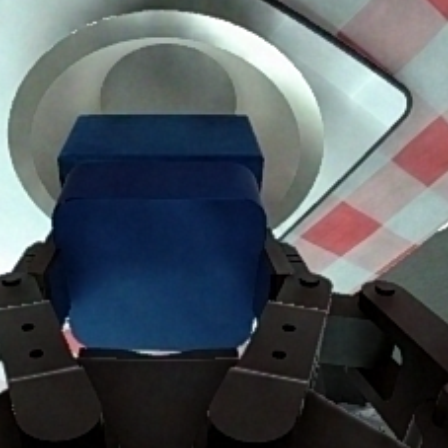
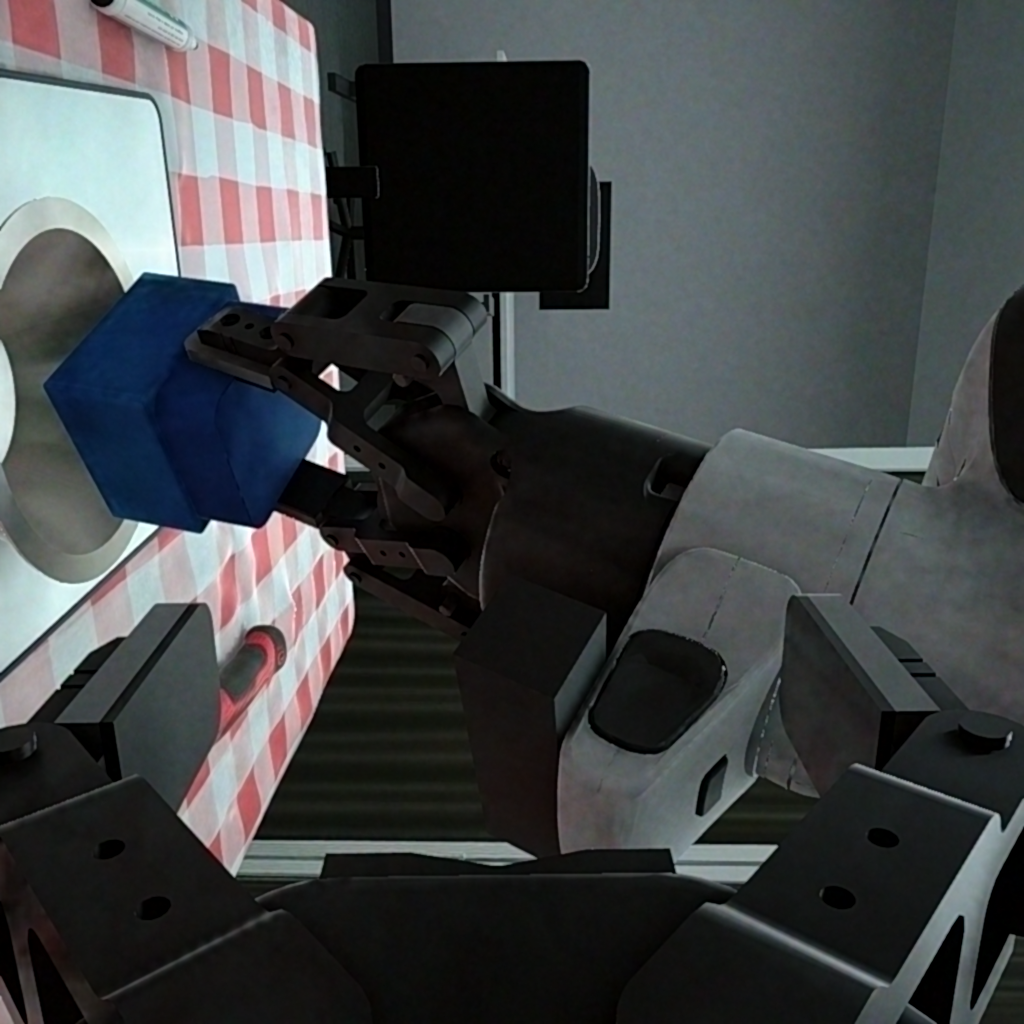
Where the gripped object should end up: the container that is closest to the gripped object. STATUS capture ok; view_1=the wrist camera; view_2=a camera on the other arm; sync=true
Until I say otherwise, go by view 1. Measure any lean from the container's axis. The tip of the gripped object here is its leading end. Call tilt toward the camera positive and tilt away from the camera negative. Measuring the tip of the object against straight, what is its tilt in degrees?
-14°
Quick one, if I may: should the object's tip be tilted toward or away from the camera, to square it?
Toward
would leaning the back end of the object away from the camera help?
yes
